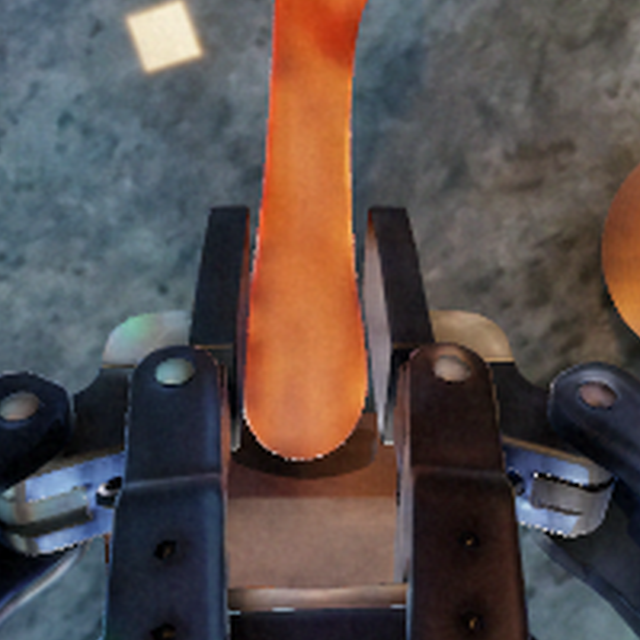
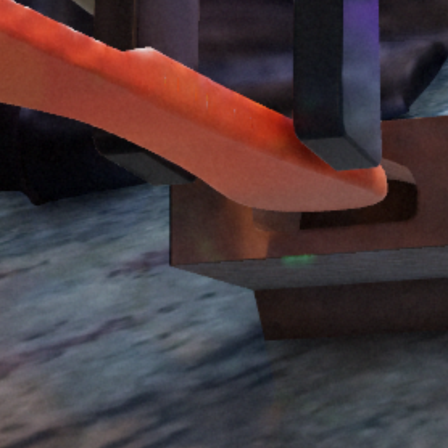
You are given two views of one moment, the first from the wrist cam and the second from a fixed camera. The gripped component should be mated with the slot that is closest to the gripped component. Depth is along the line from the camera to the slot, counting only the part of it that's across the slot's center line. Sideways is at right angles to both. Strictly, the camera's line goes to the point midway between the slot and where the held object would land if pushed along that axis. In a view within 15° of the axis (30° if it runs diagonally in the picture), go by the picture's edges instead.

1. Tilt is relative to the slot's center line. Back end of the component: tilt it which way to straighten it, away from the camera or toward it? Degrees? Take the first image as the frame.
Toward the camera, 3°

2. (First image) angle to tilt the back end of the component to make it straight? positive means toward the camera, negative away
+3°

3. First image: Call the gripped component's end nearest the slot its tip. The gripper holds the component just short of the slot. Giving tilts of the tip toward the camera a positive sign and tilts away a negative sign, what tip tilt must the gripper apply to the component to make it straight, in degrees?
-3°

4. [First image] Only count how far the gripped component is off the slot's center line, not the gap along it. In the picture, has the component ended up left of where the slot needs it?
Yes
